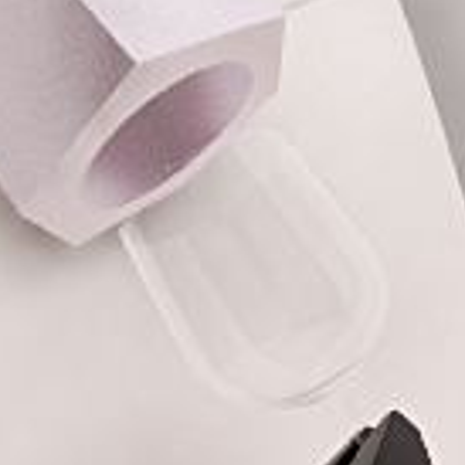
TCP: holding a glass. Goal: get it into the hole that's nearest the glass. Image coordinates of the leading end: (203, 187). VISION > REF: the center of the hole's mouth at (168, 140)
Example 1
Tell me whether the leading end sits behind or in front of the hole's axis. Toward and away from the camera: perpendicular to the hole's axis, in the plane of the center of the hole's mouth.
Behind

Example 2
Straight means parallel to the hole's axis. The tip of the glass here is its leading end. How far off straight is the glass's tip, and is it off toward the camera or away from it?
6°, away from the camera

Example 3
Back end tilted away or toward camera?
toward

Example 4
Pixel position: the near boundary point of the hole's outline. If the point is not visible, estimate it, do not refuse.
(140, 106)

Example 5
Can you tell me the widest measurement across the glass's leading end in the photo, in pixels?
194 px

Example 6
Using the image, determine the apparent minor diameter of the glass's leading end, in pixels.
67 px

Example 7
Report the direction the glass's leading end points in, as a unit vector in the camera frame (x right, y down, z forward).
[-0.54, -0.83, 0.12]

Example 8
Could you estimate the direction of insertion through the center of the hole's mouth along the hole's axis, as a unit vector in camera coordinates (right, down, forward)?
[-0.63, -0.77, 0.02]

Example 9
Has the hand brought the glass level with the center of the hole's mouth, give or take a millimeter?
No

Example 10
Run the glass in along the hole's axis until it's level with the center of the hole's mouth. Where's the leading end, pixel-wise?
(172, 150)

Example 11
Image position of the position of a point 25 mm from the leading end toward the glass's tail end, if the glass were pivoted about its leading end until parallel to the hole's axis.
(259, 255)
